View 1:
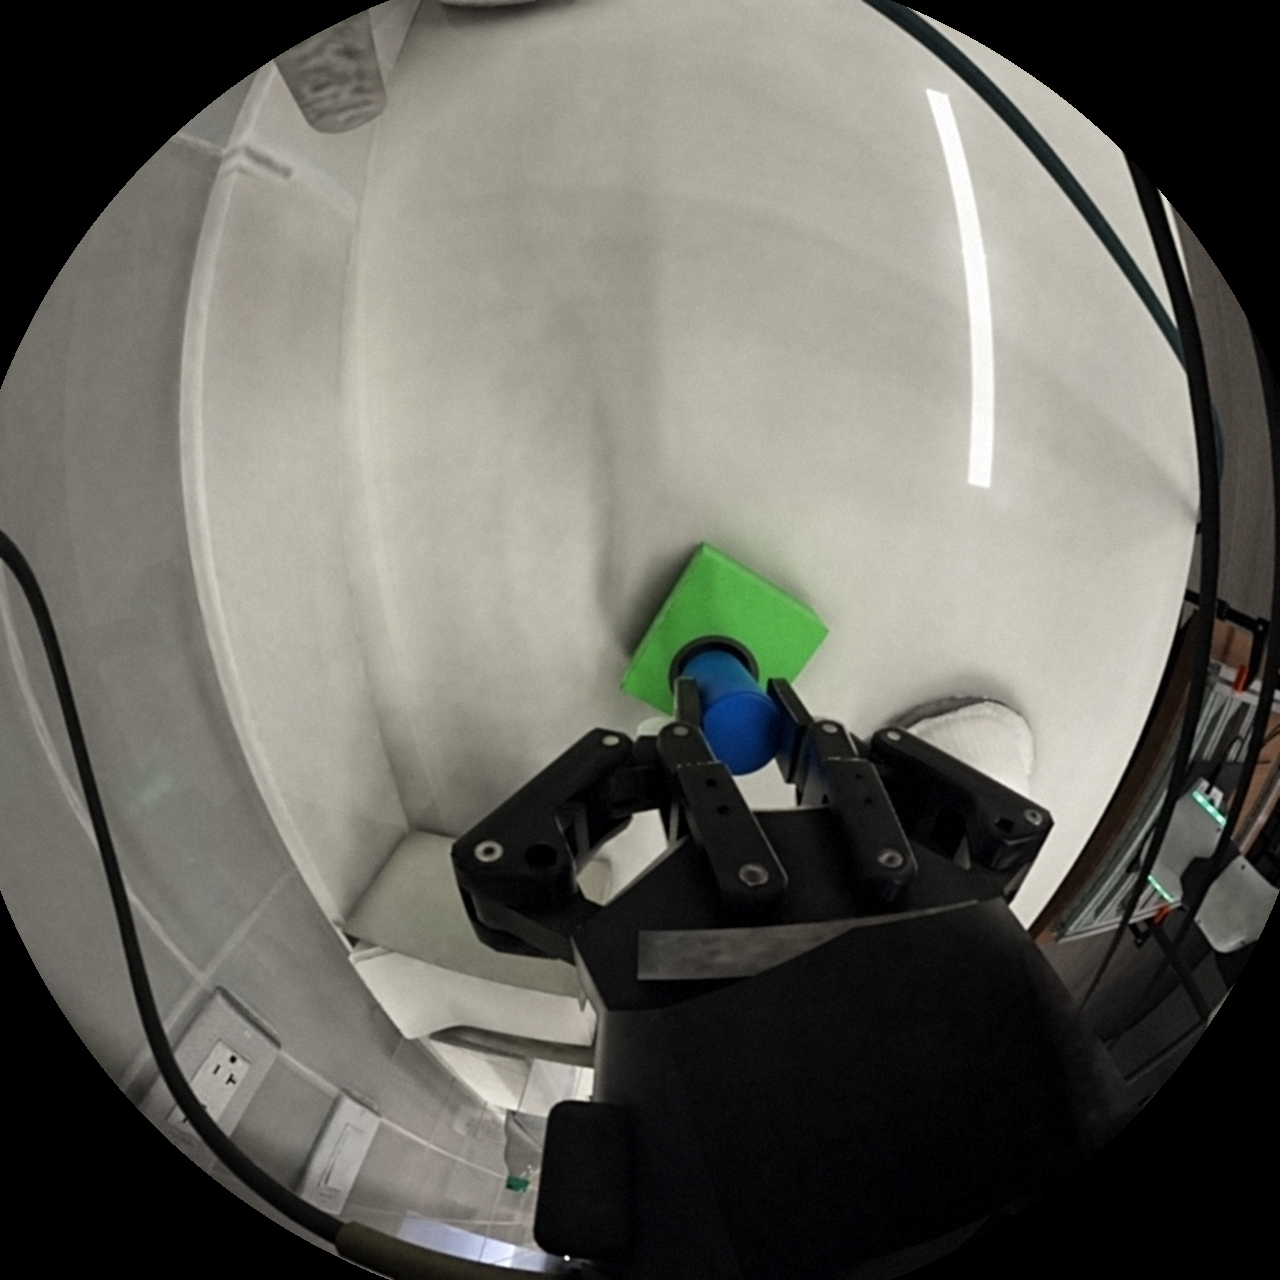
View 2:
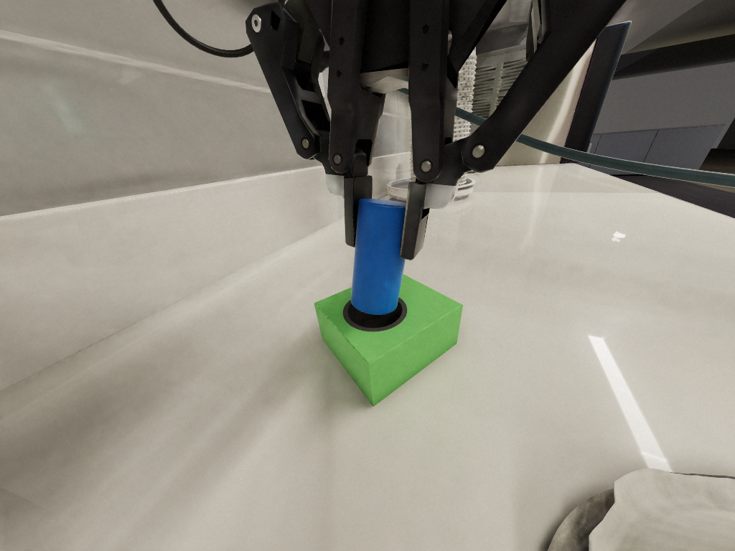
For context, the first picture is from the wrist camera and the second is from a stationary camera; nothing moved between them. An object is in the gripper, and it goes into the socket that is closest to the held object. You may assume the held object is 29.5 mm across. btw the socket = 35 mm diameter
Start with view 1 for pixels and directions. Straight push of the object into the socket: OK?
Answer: No. Swing the object's back end 8° to the left and 9° further from the camera, pivoting on its leading end. Then guide it straight in.
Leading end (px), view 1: (713, 683)
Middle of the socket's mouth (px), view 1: (713, 678)
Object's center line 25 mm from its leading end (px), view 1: (722, 701)
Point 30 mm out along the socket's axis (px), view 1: (715, 710)
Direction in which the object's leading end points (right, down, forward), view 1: [0.00, -0.19, 0.98]
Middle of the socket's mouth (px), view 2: (374, 309)
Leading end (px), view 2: (373, 302)
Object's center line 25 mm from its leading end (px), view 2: (378, 265)
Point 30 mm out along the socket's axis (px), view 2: (371, 267)
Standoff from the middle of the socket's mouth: 5.2 mm
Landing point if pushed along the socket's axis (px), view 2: (374, 309)
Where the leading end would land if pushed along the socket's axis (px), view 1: (713, 678)
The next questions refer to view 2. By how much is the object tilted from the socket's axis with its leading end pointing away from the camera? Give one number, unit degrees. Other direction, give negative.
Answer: -6
